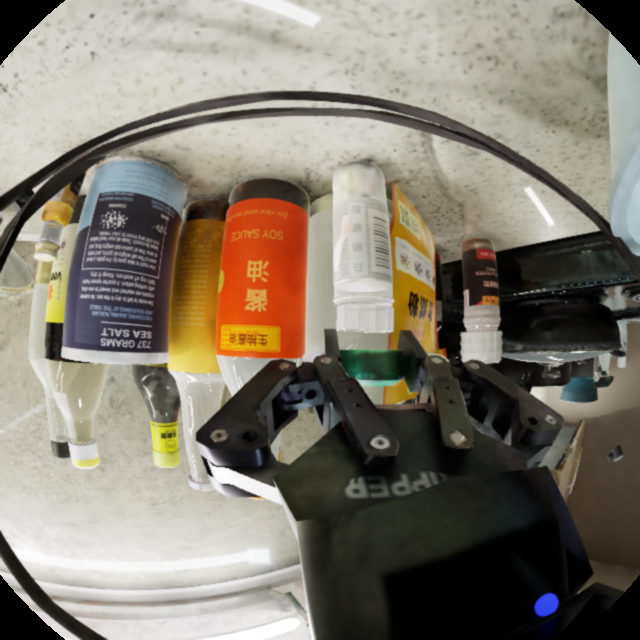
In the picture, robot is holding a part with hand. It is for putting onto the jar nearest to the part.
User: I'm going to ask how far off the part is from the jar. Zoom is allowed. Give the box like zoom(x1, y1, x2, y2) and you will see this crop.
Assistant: zoom(290, 280, 420, 410)
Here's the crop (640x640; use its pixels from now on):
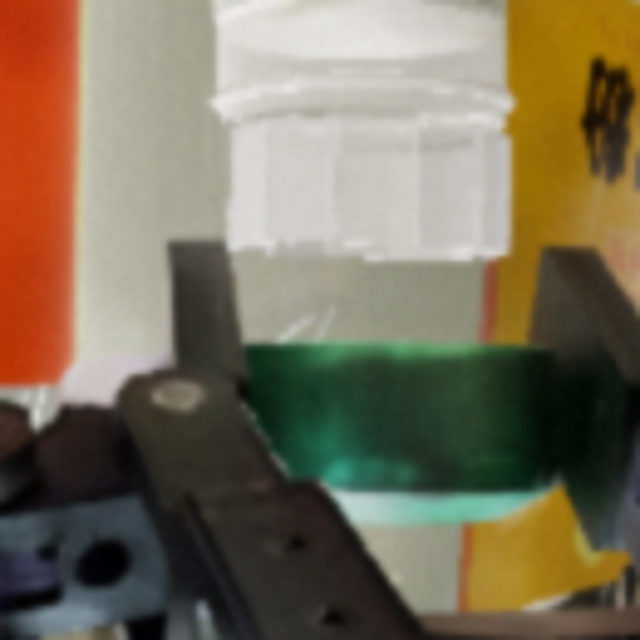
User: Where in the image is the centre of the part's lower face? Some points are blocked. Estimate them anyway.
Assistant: [386, 348]
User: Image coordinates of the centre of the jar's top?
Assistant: [365, 253]
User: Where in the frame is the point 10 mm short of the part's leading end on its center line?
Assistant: [384, 432]
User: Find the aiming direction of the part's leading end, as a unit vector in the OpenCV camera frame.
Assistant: [0.03, -0.99, 0.14]
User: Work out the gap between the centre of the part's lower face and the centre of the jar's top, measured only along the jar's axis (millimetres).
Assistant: 12
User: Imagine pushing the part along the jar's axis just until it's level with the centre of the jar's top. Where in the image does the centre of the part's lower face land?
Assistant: [388, 249]
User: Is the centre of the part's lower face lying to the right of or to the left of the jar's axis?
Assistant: Right
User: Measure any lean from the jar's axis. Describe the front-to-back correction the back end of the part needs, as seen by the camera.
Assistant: Leaning away from the camera
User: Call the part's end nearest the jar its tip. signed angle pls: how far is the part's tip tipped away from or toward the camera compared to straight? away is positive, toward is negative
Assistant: +3°
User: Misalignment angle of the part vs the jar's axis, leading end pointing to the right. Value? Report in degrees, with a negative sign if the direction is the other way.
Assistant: 0
